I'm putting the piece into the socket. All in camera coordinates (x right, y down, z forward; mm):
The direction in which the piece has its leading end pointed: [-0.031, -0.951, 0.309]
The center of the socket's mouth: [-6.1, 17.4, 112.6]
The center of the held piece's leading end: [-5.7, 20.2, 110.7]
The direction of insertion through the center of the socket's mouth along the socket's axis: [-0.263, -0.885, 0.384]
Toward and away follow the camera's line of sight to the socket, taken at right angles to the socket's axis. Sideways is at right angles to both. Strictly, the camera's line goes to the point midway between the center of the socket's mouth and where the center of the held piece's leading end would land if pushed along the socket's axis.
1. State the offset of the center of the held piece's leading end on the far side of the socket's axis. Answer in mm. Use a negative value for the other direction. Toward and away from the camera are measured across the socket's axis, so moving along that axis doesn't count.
-0.6
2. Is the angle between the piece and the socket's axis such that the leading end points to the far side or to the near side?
Near side
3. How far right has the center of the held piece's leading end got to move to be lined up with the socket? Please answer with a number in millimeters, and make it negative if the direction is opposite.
0.5
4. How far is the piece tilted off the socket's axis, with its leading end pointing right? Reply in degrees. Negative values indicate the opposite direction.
13
